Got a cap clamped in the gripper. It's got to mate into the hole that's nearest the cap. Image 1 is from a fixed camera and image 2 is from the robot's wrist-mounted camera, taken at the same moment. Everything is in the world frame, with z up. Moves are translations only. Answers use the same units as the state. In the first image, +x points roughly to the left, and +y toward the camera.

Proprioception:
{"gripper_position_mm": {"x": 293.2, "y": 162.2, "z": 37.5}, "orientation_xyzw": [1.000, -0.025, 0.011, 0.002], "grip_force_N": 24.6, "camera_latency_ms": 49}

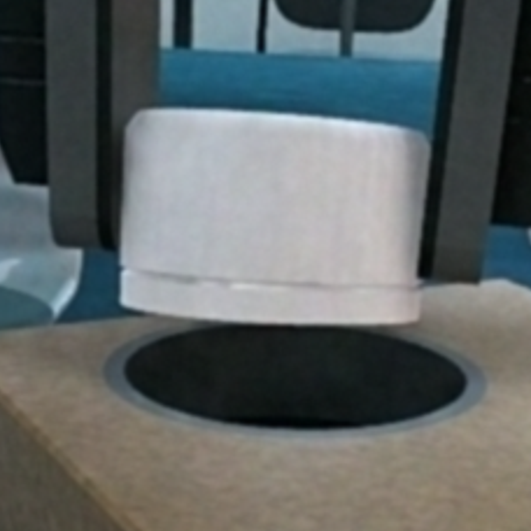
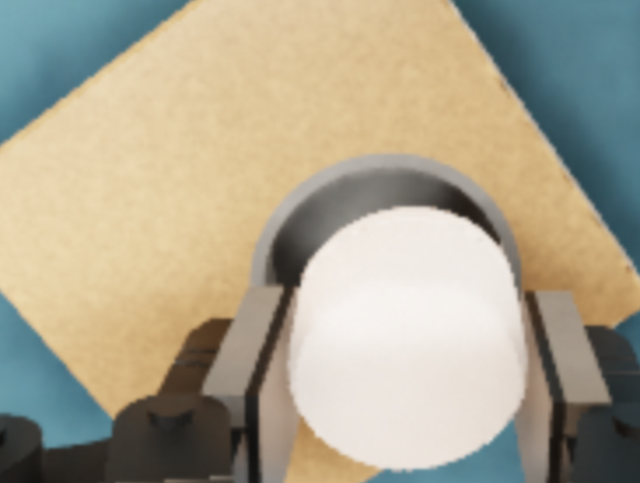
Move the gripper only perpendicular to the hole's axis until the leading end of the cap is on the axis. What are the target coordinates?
{"x": 290.0, "y": 162.7, "z": 37.5}
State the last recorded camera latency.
49 ms
